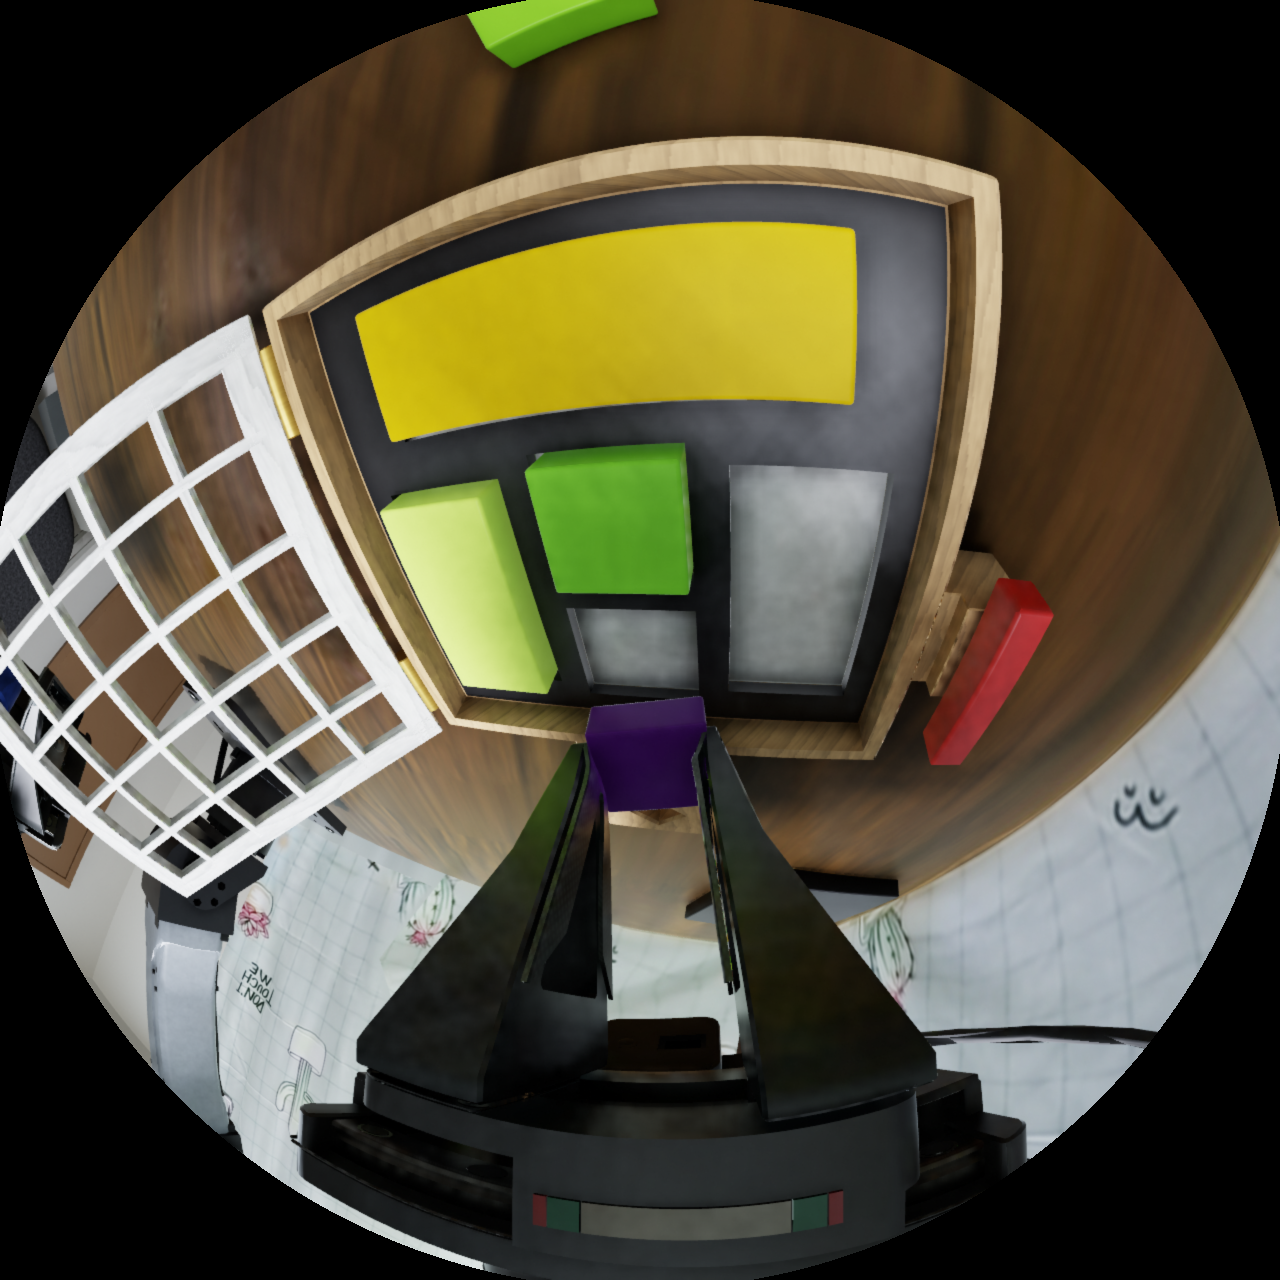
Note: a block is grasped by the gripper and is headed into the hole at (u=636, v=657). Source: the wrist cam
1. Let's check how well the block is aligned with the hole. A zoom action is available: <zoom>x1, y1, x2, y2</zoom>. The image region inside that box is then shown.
<zoom>480, 580, 800, 900</zoom>
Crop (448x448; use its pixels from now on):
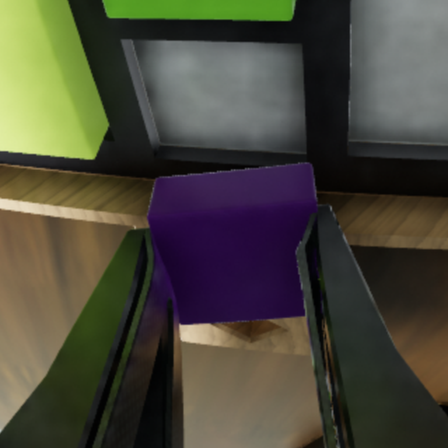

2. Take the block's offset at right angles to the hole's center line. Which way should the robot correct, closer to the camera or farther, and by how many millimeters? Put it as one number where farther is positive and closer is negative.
-18 mm

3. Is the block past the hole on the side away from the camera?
Yes

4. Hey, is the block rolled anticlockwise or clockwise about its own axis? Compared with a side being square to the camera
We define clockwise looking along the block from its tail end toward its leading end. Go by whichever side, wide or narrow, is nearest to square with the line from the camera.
anticlockwise

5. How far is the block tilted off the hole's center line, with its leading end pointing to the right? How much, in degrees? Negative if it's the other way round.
-6

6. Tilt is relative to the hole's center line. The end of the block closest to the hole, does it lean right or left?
It leans left.

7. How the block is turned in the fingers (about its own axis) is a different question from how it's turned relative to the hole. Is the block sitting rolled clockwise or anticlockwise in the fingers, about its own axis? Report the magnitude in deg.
clockwise, 1°

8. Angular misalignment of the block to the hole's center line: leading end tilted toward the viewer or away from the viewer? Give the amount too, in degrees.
away, 17°

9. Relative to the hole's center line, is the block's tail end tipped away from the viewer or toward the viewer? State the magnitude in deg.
toward, 17°

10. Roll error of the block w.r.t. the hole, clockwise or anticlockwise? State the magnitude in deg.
anticlockwise, 4°

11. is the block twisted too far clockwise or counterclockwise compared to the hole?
counterclockwise

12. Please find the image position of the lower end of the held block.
(243, 228)

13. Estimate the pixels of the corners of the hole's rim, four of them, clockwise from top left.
(119, 38), (302, 43), (308, 168), (154, 158)

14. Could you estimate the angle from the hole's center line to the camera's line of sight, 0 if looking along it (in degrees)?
47°

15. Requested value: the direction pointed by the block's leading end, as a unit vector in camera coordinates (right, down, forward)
[0.05, -0.47, 0.88]

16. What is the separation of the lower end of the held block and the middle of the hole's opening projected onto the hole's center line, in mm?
11 mm

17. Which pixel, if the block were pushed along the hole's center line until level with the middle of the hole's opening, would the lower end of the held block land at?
(252, 180)

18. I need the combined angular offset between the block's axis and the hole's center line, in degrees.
17°
